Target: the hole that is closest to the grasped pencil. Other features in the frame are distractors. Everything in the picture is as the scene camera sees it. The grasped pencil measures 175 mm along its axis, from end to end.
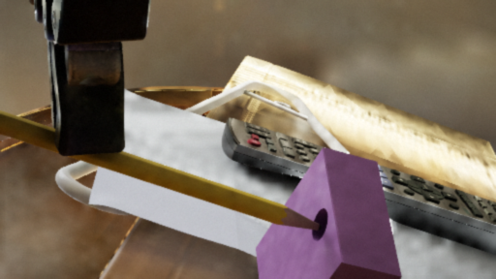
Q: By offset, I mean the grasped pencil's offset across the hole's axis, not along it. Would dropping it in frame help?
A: No

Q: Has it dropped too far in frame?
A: Yes

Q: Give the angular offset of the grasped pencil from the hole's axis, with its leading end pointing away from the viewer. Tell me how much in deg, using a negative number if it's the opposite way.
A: 1

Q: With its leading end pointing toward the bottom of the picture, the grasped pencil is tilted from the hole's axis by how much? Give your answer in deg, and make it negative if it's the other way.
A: 4

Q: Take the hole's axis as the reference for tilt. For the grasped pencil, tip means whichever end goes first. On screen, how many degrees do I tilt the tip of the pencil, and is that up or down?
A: 4°, up

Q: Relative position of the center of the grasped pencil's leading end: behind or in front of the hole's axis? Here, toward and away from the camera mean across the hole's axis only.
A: in front

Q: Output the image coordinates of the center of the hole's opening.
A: (319, 224)

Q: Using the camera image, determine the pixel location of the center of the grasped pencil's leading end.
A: (321, 228)

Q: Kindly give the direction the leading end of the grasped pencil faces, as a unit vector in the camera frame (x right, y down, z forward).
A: [0.89, 0.31, 0.35]

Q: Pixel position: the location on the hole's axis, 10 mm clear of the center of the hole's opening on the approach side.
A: (295, 218)

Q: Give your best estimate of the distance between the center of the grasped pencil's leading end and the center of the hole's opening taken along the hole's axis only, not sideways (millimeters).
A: 1.4 mm

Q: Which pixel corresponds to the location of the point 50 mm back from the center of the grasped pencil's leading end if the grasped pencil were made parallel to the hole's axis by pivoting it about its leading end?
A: (192, 196)

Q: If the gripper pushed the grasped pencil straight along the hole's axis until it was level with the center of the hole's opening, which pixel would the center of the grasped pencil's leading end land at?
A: (324, 229)
